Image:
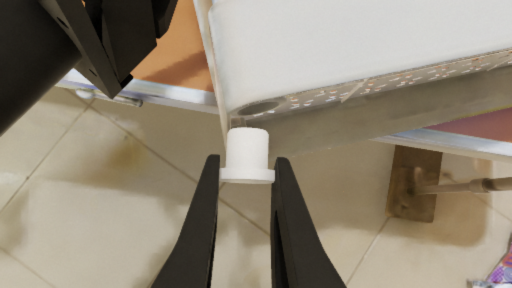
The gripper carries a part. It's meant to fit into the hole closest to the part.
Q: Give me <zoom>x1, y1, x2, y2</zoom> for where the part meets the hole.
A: <zoom>200, 70, 320, 190</zoom>
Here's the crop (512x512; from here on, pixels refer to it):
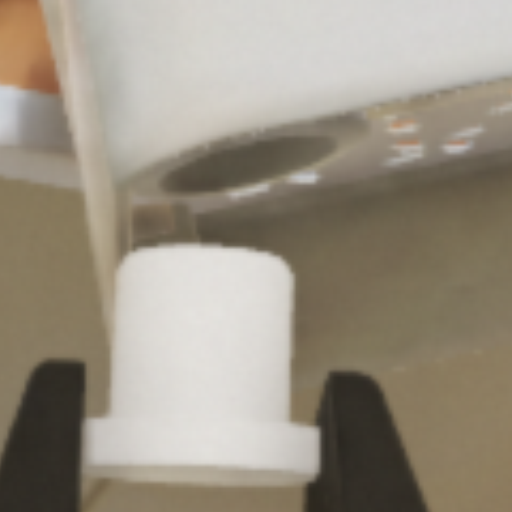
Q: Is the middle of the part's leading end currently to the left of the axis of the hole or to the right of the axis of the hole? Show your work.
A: Leading end at [205, 261], hole at [248, 164]
Gap along the axis ≈ 6.5 mm
Pushed straight in, it lands at [186, 177]
Its miss has a component of 63.3 px to the left
Scale that way ≈ 13.39 px/mm
Offset = 63.3 / 13.39 = 4.7 mm
Answer: Left
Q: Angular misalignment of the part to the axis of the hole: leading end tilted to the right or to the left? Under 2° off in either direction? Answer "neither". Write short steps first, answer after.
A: Leading end at [205, 261]
10 mm back along its center line: [200, 395]
If it were straight, that would be at [235, 392]
The difference has a component of 34.9 px to the left
At about 13.64 px/mm, that's 34.9 / 13.64 = 2.6 mm
Its tail end leans asin(2.6 / 10) = 15° that way, so its leading end points to the right
Answer: Right
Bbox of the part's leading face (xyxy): [117, 243, 292, 276]
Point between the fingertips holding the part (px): [201, 400]
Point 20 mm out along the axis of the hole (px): [309, 424]
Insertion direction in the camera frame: [-0.22, -0.97, 0.13]
